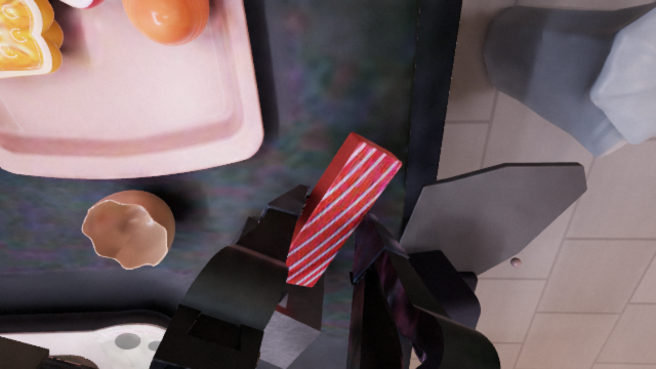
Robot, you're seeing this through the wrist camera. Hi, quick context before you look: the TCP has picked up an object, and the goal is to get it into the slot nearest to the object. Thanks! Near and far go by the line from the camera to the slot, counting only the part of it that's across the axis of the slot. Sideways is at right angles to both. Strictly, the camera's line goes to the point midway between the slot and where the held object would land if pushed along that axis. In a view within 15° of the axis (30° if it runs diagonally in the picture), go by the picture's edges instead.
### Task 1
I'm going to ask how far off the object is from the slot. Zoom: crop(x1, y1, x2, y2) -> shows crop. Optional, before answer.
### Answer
crop(190, 80, 470, 360)
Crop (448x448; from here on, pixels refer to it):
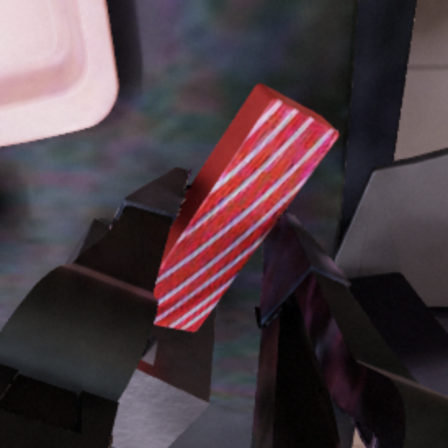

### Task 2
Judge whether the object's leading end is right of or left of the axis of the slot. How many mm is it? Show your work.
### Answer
Leading end at (157, 314), slot at (119, 334)
Gap along the axis ≈ 12.6 mm
Pushed straight in, it lands at (137, 339)
Its miss has a component of 17.4 px right
Scale that way ≈ 3.28 px/mm
Offset = 17.4 / 3.28 = 5.3 mm
So: right, 5.3 mm

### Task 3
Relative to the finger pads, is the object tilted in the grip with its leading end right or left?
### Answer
left

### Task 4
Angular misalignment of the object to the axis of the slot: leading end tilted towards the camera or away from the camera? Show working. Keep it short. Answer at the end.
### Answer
If it were straight, the object would be seen about 49° from end-on
It's seen about 57° from end-on
Its back end leans 57 - 49 = 8° away from the camera, so its leading end points towards the camera
So: towards

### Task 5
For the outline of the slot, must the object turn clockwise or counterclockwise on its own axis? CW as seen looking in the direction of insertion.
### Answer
clockwise

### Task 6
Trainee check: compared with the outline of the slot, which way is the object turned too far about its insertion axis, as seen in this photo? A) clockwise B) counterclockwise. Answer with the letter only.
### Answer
B

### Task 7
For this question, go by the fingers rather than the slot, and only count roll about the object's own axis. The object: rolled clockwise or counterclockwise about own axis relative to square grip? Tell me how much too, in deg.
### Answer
counterclockwise, 19°

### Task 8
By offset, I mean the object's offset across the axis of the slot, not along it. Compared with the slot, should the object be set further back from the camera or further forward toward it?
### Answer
Further forward

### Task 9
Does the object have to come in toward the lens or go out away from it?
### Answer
in
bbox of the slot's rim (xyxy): [76, 303, 158, 365]
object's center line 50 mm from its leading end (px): (249, 182)
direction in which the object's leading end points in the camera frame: [-0.53, 0.80, 0.29]
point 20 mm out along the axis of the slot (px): (151, 292)
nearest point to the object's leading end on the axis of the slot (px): (139, 308)
